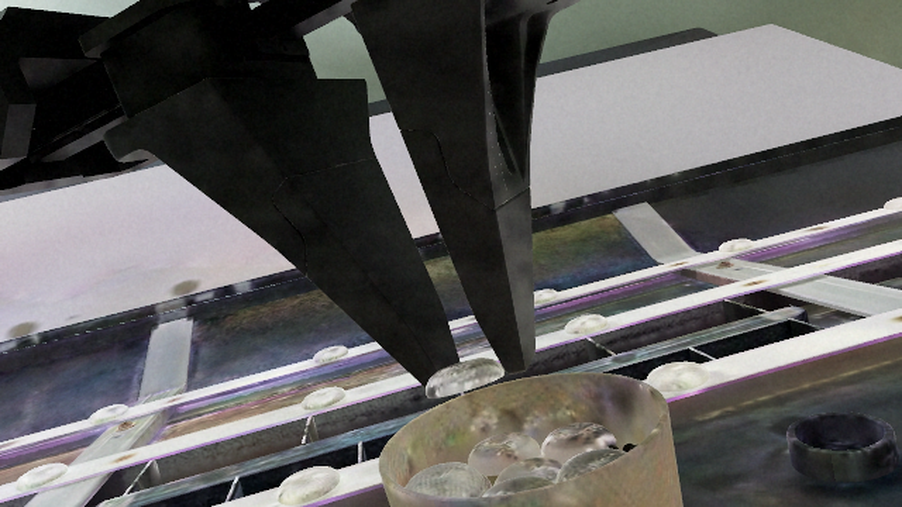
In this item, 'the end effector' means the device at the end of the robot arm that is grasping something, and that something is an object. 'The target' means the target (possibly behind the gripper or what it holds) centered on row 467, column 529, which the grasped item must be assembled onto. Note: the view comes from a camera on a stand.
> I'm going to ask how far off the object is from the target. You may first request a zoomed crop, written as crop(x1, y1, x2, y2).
crop(330, 227, 610, 507)
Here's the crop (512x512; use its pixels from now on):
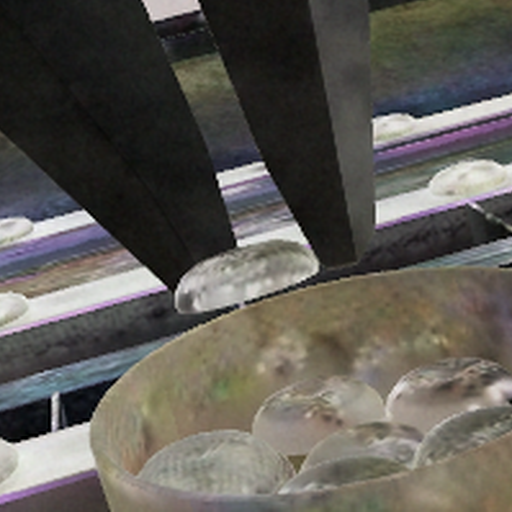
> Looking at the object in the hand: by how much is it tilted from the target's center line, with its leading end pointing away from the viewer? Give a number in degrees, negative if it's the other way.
-11
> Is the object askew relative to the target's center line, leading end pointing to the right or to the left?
Right
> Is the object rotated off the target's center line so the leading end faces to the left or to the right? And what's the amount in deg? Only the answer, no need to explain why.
Right, 3°
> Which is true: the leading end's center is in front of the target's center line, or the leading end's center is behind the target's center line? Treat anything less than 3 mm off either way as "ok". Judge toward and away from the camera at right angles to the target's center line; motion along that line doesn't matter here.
ok
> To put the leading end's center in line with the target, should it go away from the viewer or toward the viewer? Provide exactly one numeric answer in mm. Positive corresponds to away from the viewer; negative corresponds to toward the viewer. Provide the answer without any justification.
-2.3
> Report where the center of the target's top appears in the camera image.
(363, 440)
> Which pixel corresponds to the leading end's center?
(249, 290)
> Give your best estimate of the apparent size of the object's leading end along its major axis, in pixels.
151 px
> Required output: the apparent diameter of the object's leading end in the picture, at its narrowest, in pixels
17 px
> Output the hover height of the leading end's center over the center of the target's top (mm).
17.9 mm
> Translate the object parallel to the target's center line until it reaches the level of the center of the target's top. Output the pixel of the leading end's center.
(288, 449)
